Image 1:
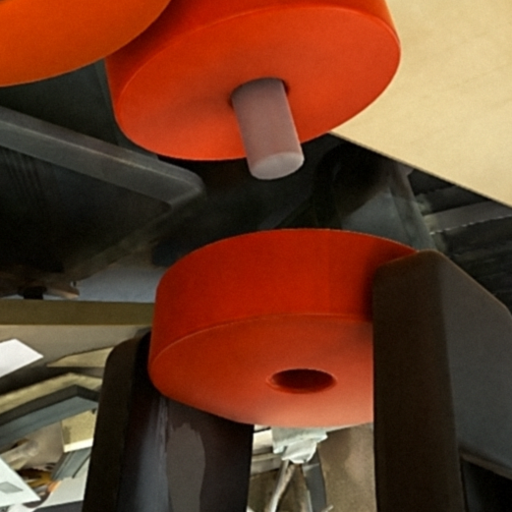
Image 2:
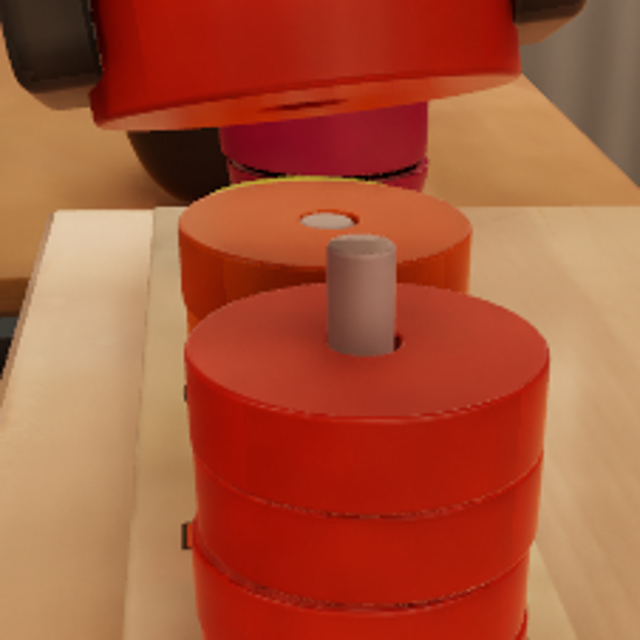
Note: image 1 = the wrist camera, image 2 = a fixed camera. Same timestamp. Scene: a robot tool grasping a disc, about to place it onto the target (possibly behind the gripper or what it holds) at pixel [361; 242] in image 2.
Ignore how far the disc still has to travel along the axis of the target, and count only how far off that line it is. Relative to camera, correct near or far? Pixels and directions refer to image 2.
Far
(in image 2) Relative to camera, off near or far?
Near
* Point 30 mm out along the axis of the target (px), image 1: (343, 413)
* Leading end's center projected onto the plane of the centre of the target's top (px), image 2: (313, 267)
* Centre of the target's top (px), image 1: (277, 168)
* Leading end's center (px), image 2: (310, 105)
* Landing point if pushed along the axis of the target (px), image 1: (278, 194)
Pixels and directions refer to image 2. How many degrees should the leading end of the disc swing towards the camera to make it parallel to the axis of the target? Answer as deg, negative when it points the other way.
-16
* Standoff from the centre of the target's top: 15 mm
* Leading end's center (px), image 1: (306, 300)
